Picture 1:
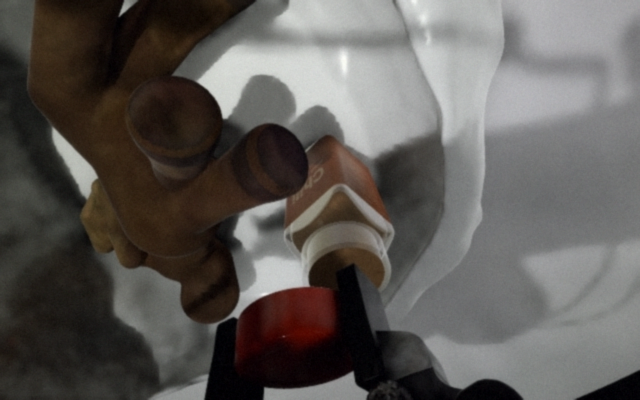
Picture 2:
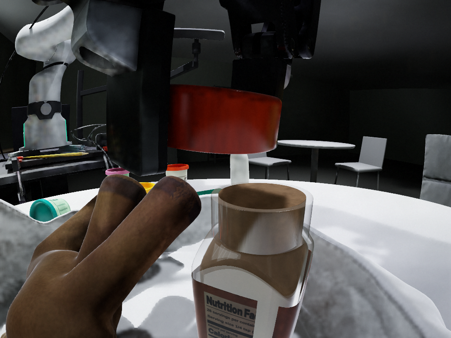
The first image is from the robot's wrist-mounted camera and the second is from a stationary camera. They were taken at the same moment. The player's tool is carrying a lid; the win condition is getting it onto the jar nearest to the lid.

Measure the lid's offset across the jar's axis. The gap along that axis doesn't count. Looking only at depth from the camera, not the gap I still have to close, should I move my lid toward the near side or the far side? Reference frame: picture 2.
Toward the far side.
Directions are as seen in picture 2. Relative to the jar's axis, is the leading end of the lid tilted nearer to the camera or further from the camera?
further
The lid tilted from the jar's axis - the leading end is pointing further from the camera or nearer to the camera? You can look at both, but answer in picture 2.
further
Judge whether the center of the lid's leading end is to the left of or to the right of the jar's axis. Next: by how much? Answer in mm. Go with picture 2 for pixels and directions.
19 mm left
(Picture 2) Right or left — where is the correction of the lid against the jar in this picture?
Right
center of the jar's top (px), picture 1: (346, 277)
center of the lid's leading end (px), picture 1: (299, 321)
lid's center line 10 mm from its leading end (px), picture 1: (301, 349)
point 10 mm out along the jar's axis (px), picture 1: (349, 296)
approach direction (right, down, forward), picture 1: [-0.05, -0.53, 0.85]
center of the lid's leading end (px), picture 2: (208, 135)
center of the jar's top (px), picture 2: (262, 193)
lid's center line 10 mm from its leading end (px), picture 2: (211, 105)
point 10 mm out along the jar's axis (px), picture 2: (263, 166)
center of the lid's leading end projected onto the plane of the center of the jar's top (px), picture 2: (209, 197)
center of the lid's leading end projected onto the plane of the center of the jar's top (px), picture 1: (299, 278)
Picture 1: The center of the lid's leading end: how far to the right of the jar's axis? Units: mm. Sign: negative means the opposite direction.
-20
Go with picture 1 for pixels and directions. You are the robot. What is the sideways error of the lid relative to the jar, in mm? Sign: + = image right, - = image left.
-20 mm
